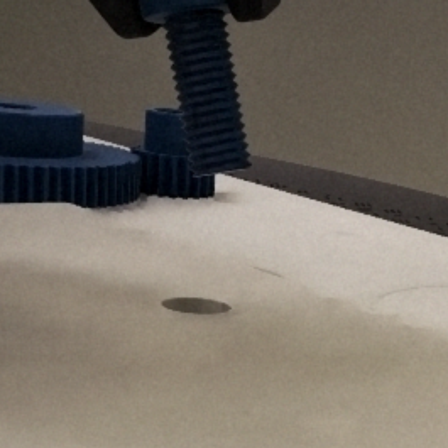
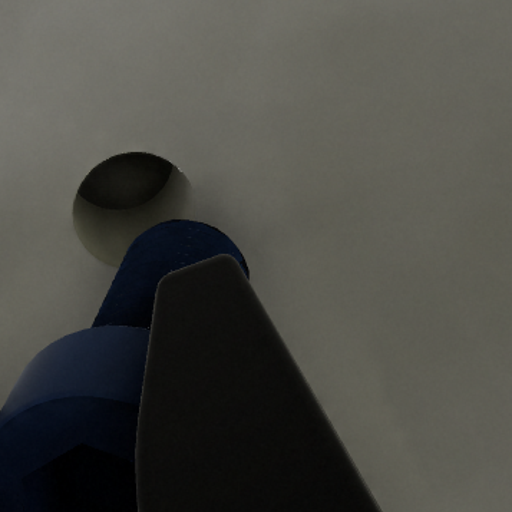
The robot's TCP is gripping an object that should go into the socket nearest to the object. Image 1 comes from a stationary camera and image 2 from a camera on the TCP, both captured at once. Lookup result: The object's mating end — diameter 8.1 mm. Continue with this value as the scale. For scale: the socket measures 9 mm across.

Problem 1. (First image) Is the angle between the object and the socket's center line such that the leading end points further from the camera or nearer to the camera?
nearer

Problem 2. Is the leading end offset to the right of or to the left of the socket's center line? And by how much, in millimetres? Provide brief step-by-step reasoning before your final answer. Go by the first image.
Leading end at (222, 172), socket at (196, 304)
Gap along the axis ≈ 17.9 mm
Pushed straight in, it lands at (214, 306)
Its miss has a component of 18.2 px to the right
Scale that way ≈ 7.57 px/mm
Offset = 18.2 / 7.57 = 2.4 mm
Answer: 2.4 mm right

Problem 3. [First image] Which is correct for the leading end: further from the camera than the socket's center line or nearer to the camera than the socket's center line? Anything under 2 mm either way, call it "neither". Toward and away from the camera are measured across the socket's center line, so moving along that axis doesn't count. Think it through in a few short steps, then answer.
The first image: leading end at (222, 172), socket at (196, 304)
The second image: leading end at (186, 275), socket at (134, 211)
Let g be the gap along the axis, d the offset away from the first image's camera, and s the offset to the right in the first image
s ≈ 2.4 mm
In the first image it looks 17.4 mm out along the axis: 0.97 g + 0.24 d = 17.4
In the second image it looks 4.8 mm out along the axis: 0.34 g - 0.81 d - 0.48 s = 4.8
Solving: g = 17.9 mm, d = 0.2 mm
Answer: neither

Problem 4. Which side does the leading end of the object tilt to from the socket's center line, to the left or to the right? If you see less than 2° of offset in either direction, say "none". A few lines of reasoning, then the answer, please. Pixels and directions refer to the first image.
Leading end at (222, 172)
20 mm back along its center line: (193, 15)
If it were straight, that would be at (231, 13)
The difference has a component of 37.9 px to the left
At about 8.06 px/mm, that's 37.9 / 8.06 = 4.7 mm
Its rear end leans asin(4.7 / 20) = 14° that way, so its leading end points to the right
Answer: right
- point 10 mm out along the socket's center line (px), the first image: (200, 231)
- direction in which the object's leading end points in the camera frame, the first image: [0.15, 0.97, 0.18]
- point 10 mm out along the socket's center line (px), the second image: (148, 258)
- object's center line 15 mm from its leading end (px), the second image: (144, 385)
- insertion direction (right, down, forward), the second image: [-0.09, -0.27, 0.96]
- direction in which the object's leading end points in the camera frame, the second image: [0.18, -0.33, 0.93]
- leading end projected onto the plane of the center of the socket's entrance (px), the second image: (156, 187)

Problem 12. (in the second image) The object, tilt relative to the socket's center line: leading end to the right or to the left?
right

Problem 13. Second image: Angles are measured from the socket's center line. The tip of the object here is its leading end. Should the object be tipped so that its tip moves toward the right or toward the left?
Its tip should move toward the left.
